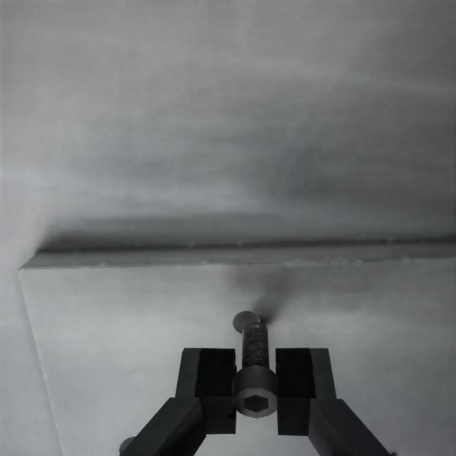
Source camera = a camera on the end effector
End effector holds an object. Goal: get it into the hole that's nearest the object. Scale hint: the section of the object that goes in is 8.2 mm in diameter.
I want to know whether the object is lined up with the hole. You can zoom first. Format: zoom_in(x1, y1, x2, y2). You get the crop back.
zoom_in(190, 280, 310, 400)
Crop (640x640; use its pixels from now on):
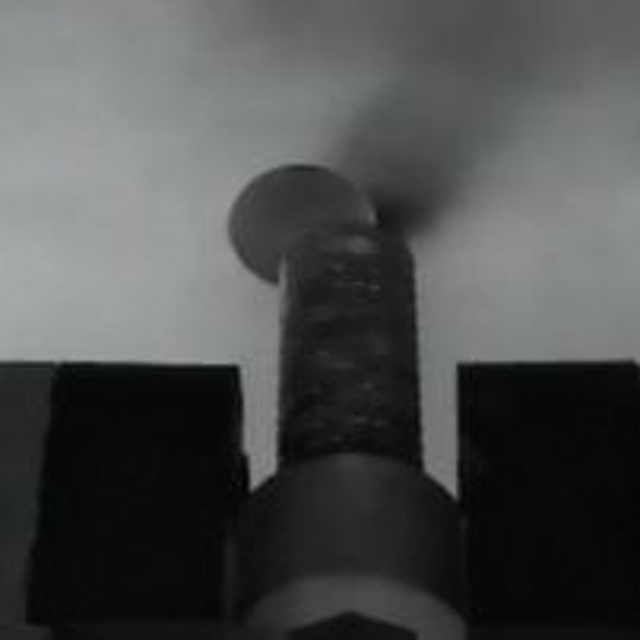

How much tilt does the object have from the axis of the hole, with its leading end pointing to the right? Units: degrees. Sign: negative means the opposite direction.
-1

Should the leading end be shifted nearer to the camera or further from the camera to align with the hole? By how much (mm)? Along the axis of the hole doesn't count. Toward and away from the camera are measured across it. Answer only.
0 mm

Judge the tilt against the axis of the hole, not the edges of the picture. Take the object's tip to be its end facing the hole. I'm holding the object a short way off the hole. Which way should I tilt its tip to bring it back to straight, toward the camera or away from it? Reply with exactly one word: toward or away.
away

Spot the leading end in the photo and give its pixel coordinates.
(347,264)

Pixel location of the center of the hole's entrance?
(302,228)

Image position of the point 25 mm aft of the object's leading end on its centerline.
(352,605)

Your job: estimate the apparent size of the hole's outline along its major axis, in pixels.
144 px

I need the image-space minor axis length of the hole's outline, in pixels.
122 px

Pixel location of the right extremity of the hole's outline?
(374,231)

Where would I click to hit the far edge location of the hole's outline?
(301,289)

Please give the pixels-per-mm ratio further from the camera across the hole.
13.6

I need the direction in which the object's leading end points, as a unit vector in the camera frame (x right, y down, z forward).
[0.04, -0.52, 0.85]

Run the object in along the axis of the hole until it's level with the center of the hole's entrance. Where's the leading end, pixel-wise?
(347,228)

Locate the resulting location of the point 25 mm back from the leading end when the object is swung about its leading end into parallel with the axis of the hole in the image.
(345,542)

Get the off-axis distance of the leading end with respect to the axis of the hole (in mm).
3 mm
